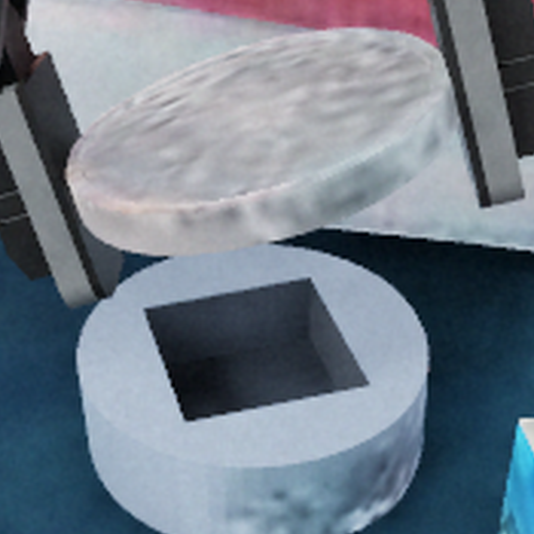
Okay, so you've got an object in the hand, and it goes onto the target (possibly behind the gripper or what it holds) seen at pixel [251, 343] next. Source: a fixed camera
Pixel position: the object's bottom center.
(262, 152)
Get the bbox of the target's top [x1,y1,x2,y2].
[77, 245, 425, 467]
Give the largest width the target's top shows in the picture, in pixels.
349
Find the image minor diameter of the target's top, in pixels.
222
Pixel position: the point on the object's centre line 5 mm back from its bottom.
(253, 123)
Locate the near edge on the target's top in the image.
(253, 468)
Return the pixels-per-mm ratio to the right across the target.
5.9
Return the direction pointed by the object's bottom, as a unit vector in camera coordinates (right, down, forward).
[0.31, 0.86, 0.40]
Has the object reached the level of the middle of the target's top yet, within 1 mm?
no
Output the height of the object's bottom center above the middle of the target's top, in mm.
37
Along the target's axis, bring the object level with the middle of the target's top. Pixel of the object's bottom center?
(267, 341)
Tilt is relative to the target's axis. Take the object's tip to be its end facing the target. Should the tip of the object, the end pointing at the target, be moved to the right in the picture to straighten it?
No
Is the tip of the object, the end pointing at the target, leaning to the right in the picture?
Yes
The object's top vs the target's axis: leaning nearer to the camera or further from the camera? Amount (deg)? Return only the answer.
6° further
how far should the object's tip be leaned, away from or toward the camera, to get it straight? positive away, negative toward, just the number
+6°
